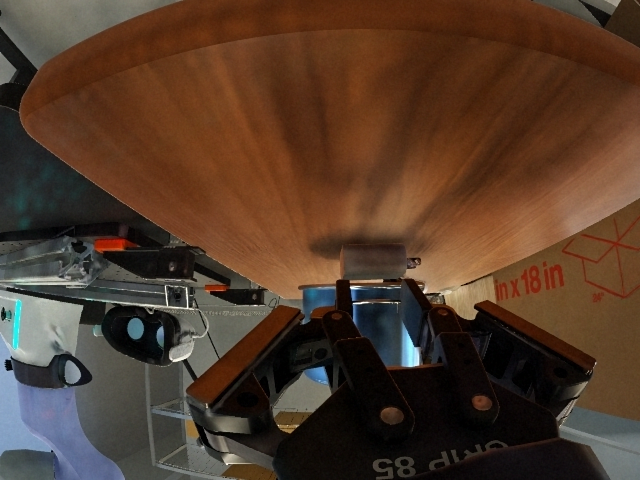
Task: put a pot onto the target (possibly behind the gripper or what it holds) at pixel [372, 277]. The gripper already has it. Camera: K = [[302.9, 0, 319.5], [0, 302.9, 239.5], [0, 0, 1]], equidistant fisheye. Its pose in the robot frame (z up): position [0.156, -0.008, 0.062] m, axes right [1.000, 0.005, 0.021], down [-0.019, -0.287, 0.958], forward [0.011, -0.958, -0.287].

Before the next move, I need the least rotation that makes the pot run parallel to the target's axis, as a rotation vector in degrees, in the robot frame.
[-6, 1, 0]

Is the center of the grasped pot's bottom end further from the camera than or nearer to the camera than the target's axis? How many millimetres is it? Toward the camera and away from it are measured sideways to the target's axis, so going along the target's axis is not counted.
Hard to tell from this view: probably between 13.0 mm nearer and 7.0 mm further. A closer look or another angle would help.

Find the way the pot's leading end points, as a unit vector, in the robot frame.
[0.02, 0.10, -0.99]

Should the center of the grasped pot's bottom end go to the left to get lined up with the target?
No

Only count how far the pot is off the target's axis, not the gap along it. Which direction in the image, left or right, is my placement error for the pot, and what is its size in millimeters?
Left, 8.7 mm

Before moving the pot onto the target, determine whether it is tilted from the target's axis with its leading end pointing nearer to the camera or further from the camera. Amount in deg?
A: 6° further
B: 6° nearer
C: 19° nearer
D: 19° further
B

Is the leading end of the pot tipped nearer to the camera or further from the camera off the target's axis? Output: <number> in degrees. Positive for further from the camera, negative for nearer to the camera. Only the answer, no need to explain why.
-6

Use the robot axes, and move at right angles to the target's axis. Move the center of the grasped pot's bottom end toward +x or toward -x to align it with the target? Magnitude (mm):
+x, 9.0 mm

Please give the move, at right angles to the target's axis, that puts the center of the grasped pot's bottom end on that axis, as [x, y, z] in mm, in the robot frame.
[9.0, -0.6, 0.0]
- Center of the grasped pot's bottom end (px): [361, 285]
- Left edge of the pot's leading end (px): [298, 286]
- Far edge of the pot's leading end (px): [362, 287]
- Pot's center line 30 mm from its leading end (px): [361, 324]
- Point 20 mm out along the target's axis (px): [373, 303]
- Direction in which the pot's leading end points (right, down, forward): [0.00, -0.98, 0.19]
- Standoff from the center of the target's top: 5.9 mm
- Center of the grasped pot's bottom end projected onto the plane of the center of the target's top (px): [361, 277]
